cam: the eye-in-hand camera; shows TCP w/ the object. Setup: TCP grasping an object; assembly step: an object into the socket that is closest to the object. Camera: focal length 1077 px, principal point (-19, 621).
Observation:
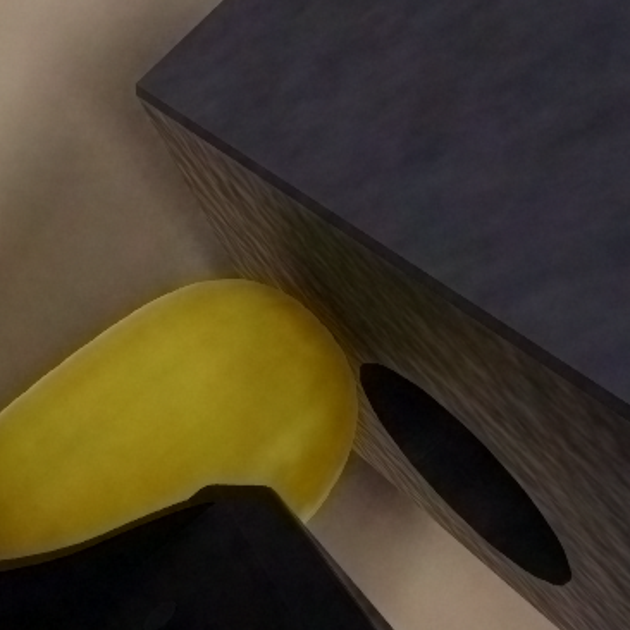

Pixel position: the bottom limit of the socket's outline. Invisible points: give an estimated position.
(559, 585)
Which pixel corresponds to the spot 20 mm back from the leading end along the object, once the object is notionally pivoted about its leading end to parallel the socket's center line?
(170, 455)
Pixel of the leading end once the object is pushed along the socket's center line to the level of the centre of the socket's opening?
(325, 321)
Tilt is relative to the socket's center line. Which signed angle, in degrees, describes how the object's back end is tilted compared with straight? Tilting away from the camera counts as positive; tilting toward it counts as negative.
-4°
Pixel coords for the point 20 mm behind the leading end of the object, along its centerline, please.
(173, 457)
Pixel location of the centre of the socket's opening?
(459, 474)
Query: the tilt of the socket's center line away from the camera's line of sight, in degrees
78
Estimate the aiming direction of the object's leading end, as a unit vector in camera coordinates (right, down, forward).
[0.74, -0.66, -0.12]
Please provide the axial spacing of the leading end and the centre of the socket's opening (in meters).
0.0011
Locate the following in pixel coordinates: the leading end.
(317, 328)
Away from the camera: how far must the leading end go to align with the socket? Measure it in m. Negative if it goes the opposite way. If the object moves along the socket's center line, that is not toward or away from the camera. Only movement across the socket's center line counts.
0.0012
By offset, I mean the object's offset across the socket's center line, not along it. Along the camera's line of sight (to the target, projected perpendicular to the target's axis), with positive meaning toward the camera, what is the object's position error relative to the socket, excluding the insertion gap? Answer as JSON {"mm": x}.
{"mm": 1.2}
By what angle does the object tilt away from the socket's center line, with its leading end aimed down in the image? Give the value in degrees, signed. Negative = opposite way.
-1
